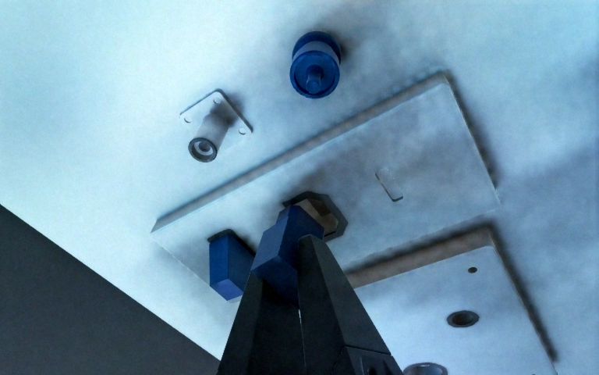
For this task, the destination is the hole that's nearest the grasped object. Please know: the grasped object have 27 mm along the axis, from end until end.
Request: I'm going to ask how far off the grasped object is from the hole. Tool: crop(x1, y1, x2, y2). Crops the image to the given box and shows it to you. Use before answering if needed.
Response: crop(220, 160, 370, 310)
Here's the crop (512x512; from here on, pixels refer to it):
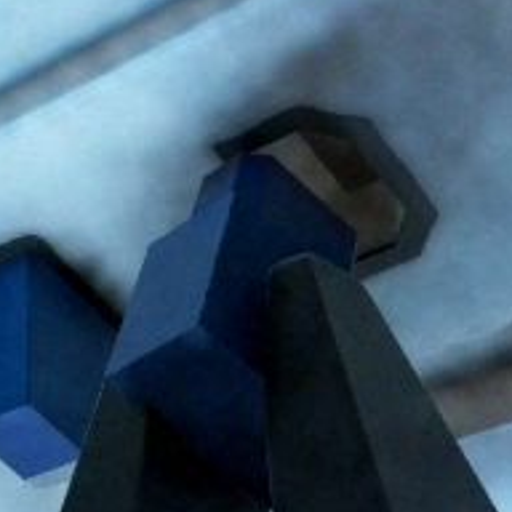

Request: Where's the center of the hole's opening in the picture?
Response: (338, 195)

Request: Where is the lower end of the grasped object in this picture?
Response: (287, 211)

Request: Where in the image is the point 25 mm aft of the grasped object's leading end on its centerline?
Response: (242, 408)

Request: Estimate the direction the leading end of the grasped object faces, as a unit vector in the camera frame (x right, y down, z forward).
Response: [0.16, -0.60, 0.79]

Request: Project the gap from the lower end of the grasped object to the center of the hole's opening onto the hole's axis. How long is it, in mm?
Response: 3.5 mm

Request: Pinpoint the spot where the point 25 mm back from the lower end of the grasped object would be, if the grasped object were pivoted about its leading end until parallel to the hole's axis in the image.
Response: (267, 414)

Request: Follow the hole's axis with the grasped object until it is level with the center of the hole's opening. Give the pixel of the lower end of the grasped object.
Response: (289, 188)
